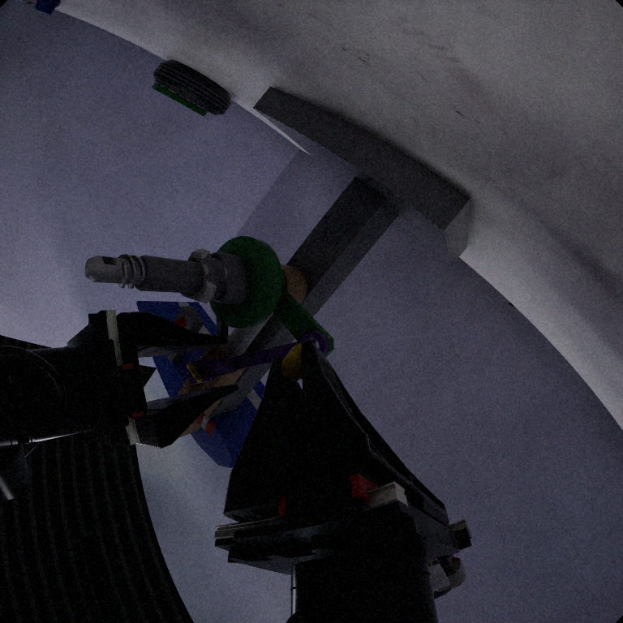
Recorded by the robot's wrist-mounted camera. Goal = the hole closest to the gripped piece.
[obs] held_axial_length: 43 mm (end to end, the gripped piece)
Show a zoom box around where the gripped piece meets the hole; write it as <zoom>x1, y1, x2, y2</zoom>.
<zoom>260, 310, 360, 410</zoom>
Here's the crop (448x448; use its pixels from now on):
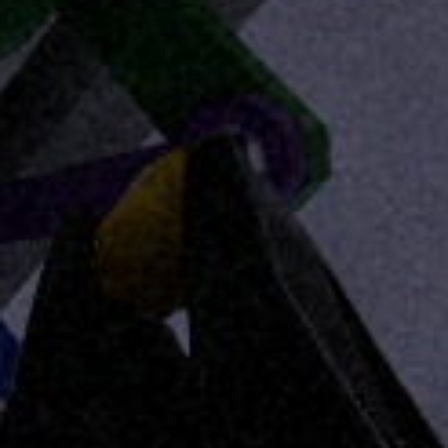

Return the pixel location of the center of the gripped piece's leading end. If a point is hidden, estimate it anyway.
(227, 142)

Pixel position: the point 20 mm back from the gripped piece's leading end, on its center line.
(195, 192)

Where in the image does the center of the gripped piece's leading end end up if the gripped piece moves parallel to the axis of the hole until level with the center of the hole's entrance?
(234, 140)

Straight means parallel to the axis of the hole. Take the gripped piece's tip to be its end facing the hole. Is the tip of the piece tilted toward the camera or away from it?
away

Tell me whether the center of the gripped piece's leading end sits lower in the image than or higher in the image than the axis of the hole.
Higher

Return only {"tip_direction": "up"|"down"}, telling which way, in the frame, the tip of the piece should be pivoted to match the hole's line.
{"tip_direction": "down"}

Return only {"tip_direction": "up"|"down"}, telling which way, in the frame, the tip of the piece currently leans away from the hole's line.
{"tip_direction": "up"}
